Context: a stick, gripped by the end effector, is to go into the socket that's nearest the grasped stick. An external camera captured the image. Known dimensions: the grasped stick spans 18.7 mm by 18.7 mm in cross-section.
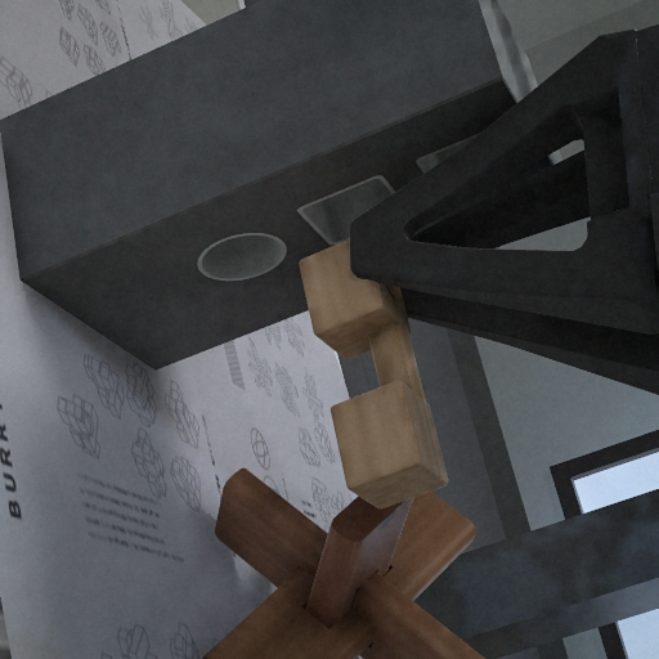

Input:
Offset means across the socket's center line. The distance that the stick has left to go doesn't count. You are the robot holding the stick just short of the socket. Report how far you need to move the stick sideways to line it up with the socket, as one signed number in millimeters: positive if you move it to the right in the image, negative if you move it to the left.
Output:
+5 mm
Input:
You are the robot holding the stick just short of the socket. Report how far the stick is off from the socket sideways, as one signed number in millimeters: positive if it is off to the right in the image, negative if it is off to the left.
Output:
-5 mm
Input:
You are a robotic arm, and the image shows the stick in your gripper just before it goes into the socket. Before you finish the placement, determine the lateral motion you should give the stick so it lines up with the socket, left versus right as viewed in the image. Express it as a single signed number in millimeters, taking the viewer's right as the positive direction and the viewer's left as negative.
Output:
+5 mm
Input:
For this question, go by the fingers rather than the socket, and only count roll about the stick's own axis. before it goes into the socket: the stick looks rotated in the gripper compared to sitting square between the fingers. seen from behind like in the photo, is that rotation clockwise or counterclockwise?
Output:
counterclockwise
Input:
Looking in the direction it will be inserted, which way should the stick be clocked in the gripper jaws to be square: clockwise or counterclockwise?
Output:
Clockwise
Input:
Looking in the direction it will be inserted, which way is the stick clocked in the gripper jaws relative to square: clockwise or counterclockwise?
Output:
Counterclockwise
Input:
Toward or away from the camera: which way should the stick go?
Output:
Away from the camera
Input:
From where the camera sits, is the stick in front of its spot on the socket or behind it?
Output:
in front
